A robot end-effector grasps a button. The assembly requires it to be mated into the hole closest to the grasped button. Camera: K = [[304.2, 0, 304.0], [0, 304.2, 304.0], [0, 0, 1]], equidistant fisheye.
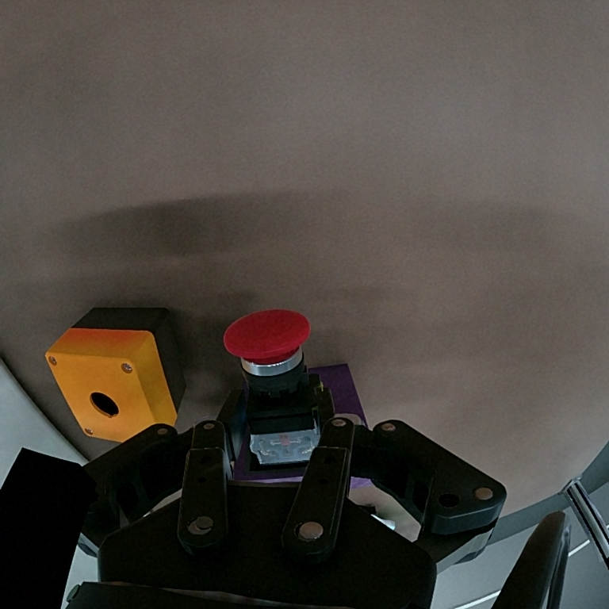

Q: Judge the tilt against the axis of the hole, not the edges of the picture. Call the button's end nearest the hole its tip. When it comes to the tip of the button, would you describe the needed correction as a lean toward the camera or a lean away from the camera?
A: Away
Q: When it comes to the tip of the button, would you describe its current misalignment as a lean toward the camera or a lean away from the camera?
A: Toward
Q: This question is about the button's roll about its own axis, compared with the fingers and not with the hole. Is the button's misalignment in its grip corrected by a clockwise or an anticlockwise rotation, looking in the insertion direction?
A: Clockwise
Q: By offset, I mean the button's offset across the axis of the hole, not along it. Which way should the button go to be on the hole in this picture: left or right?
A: left
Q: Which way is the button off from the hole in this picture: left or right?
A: right
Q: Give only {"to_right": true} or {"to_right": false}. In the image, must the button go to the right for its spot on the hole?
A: {"to_right": false}
